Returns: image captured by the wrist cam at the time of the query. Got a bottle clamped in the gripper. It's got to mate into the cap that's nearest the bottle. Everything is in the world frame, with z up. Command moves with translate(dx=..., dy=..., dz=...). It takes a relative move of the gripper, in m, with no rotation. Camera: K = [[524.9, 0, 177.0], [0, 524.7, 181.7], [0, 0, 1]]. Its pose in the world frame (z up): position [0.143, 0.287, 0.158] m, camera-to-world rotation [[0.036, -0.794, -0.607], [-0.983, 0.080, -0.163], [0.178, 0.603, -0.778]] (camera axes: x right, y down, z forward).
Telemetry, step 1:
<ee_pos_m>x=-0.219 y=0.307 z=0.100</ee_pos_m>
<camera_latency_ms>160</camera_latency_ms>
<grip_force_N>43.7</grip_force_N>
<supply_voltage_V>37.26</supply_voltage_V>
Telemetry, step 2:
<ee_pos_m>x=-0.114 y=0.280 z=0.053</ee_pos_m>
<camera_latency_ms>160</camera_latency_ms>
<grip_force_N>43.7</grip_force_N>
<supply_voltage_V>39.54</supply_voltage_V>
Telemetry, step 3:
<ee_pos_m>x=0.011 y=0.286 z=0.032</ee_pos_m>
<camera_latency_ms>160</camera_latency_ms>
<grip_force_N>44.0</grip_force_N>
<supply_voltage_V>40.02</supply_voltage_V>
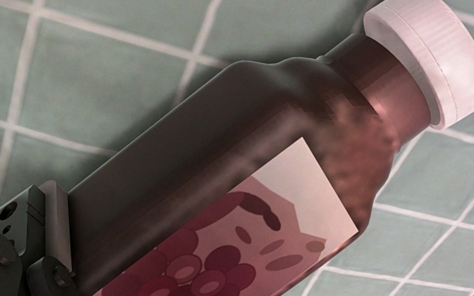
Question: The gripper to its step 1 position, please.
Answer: translate(dx=-0.230, dy=0.021, dz=0.068)
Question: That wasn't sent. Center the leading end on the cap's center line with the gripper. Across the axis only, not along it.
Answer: translate(dx=0.002, dy=0.001, dz=0.003)
